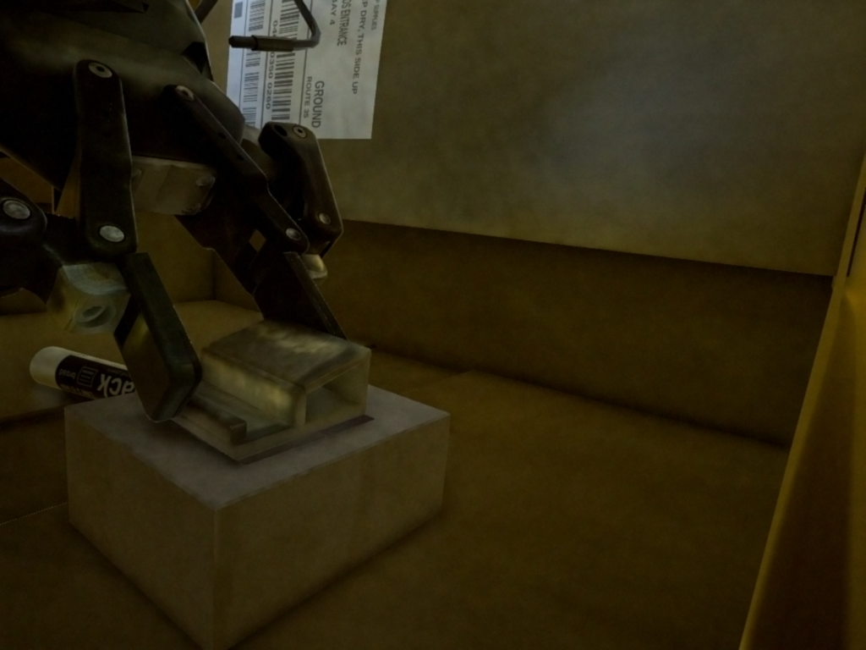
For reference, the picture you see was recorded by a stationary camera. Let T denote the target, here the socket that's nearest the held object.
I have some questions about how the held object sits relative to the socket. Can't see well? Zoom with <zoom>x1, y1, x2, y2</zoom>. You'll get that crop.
<zoom>80, 200, 470, 590</zoom>
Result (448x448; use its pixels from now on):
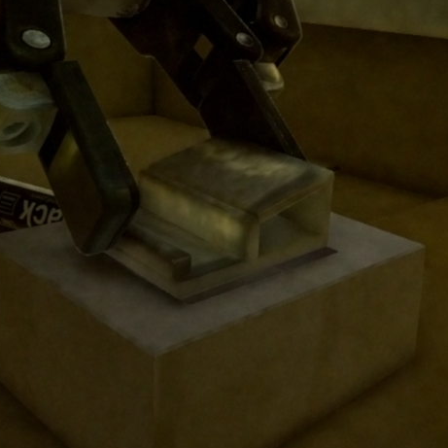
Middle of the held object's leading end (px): (203, 240)
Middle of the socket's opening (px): (212, 246)
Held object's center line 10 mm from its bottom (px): (205, 201)
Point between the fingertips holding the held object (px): (213, 216)
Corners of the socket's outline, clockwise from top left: (78, 241), (228, 206), (340, 251), (189, 305)
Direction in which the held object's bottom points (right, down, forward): [-0.11, 0.96, 0.24]
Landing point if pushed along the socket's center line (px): (203, 249)
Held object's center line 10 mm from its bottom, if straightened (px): (205, 200)
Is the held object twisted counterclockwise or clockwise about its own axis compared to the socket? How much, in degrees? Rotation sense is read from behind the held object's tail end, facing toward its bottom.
0°
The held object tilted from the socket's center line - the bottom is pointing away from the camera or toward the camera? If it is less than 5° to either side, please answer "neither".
neither
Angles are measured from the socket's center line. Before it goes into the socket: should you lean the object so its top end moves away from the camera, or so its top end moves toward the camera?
away
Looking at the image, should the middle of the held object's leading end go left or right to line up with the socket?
Right
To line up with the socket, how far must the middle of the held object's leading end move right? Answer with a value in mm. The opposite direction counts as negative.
2
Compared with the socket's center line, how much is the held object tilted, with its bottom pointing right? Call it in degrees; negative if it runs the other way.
0
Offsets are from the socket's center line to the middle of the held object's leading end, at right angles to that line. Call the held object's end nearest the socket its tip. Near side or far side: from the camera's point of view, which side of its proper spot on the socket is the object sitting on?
Near side
